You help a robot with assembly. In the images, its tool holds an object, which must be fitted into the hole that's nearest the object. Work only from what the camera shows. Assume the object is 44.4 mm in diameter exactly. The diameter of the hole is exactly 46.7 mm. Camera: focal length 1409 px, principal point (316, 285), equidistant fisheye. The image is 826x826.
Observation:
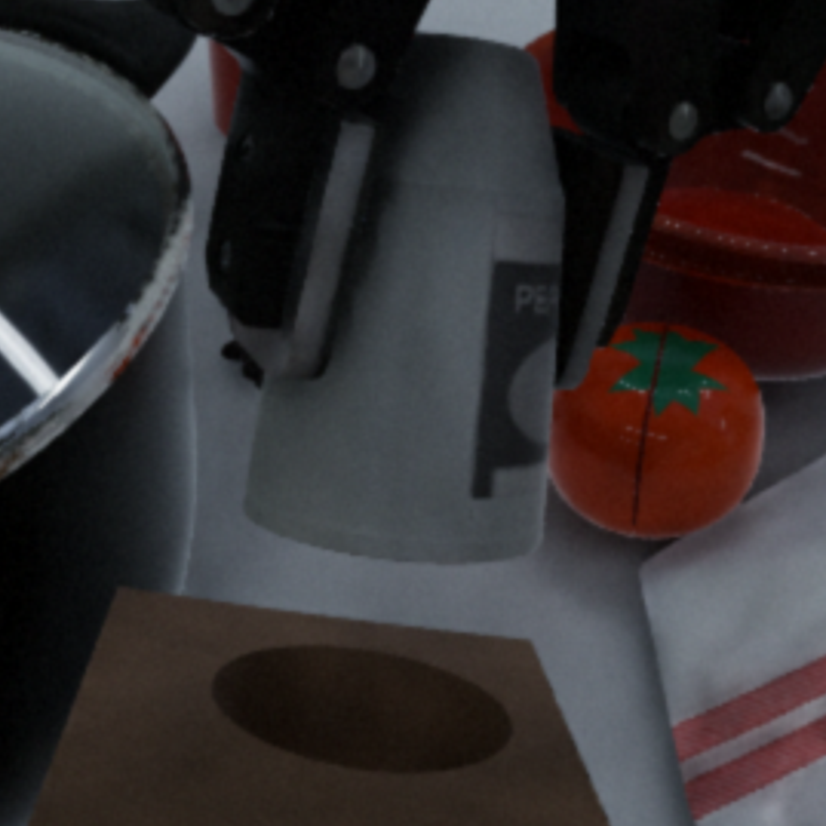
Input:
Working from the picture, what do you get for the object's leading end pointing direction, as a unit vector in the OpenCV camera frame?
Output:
[-0.10, 0.99, 0.07]
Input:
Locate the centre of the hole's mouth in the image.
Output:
(362, 703)
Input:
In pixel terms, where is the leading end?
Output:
(392, 523)
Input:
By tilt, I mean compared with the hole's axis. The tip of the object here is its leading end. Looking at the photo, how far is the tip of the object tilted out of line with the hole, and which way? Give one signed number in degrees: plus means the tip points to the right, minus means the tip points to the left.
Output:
2°
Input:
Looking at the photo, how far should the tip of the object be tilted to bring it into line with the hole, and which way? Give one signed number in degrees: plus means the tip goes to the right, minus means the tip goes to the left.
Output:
-2°
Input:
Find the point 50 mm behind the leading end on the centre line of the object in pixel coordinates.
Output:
(430, 186)
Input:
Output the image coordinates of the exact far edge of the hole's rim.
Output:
(371, 650)
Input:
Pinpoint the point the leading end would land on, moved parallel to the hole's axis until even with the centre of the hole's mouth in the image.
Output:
(362, 703)
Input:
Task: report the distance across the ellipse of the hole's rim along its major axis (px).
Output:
304 px
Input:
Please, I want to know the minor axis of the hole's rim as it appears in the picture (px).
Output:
119 px
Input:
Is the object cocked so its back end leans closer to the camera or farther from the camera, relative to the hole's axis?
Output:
Farther
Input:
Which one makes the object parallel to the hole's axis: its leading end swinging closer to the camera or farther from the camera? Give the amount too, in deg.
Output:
Farther, 3°
